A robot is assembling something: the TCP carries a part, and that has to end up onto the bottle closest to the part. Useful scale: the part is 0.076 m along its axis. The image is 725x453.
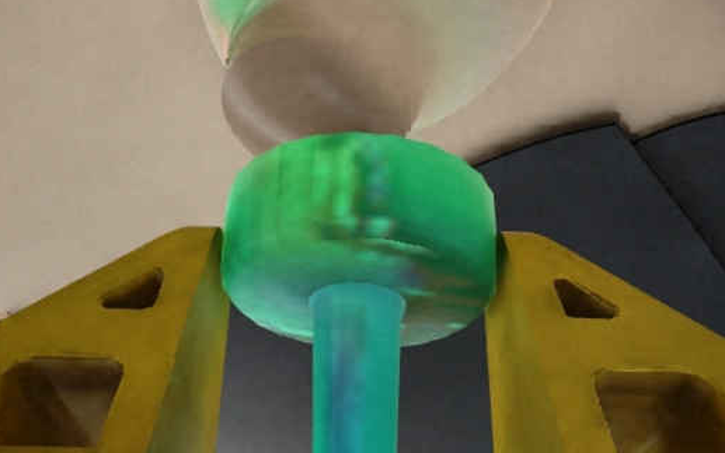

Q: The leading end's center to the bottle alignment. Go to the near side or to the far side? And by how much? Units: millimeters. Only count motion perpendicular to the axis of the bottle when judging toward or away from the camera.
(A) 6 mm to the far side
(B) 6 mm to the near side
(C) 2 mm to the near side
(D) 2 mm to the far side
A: C

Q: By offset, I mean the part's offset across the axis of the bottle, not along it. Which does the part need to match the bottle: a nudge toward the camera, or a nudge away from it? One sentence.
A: It needs a nudge toward the camera.

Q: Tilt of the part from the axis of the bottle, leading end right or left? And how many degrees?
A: 12° left

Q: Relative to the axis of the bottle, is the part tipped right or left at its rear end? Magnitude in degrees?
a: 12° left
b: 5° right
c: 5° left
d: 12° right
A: d

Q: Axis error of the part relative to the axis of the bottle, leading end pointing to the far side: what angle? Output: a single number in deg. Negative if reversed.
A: -10

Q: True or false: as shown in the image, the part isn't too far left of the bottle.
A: True

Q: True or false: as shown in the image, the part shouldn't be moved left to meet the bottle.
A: False
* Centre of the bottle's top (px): (311,115)
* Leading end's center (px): (361,206)
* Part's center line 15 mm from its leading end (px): (356,321)
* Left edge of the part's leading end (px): (228,188)
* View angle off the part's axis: 58°
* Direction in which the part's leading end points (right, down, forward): [0.04, -0.83, 0.56]
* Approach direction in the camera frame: [0.21, -0.68, 0.70]
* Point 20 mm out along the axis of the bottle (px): (270,229)
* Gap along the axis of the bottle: 11 mm
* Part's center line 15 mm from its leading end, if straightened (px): (334,304)
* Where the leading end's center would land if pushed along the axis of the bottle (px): (376,148)
